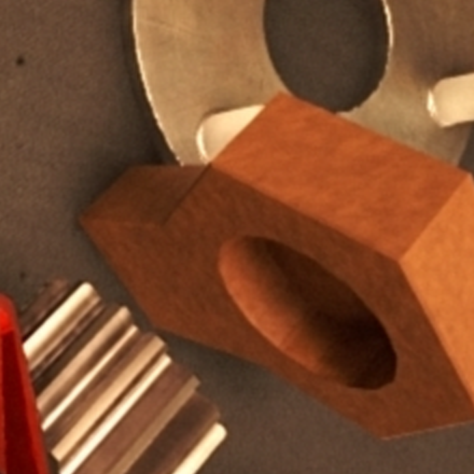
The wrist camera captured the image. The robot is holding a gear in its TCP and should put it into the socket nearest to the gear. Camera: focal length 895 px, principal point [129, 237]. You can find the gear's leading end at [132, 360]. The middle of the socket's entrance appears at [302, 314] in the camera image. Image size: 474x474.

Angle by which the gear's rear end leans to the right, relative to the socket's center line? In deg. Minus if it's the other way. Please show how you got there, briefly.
Leading end at [132, 360]
20 mm back along its center line: [57, 443]
If it were straight, that would be at [57, 443]
The difference has a component of 0.3 px to the right
At about 5.81 px/mm, that's 0.3 / 5.81 = 0.1 mm
Its rear end leans asin(0.1 / 20) = 0° that way
Answer: 0
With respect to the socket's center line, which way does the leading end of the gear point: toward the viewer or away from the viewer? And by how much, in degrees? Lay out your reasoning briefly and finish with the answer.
If it were straight, the gear would be seen about 74° from end-on
It's seen about 74° from end-on
Its rear end leans 74 - 74 = 0°
Answer: 0 degrees
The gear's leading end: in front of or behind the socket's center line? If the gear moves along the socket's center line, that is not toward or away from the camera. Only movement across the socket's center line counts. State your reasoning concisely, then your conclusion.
Leading end at [132, 360], socket at [302, 314]
Gap along the axis ≈ 34.5 mm
Pushed straight in, it lands at [247, 234]
Its miss has a component of 25.6 px toward the viewer
Scale that way ≈ 2.24 px/mm
Offset = 25.6 / 2.24 = 11.4 mm
Answer: in front
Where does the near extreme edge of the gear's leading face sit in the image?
[152, 327]
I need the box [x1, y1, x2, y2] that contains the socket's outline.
[218, 235, 396, 389]
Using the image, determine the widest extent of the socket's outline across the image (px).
215
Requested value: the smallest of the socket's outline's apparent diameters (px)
92
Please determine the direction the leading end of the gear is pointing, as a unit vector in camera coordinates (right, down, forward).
[0.65, -0.66, 0.37]
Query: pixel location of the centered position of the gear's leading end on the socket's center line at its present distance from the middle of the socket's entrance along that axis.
[197, 441]
